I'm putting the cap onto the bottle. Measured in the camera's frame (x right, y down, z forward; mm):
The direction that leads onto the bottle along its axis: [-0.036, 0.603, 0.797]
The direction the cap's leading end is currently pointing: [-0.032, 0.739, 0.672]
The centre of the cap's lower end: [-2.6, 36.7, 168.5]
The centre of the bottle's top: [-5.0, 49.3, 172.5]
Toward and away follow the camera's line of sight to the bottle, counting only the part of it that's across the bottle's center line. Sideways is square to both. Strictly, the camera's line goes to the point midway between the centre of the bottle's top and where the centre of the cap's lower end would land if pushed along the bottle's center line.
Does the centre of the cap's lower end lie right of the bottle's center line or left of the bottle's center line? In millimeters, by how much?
2 mm right

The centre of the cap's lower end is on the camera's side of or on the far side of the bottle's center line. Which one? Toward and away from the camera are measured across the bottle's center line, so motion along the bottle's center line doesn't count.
Far side

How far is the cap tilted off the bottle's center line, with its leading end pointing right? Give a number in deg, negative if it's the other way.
1

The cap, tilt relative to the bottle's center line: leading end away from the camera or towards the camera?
Towards
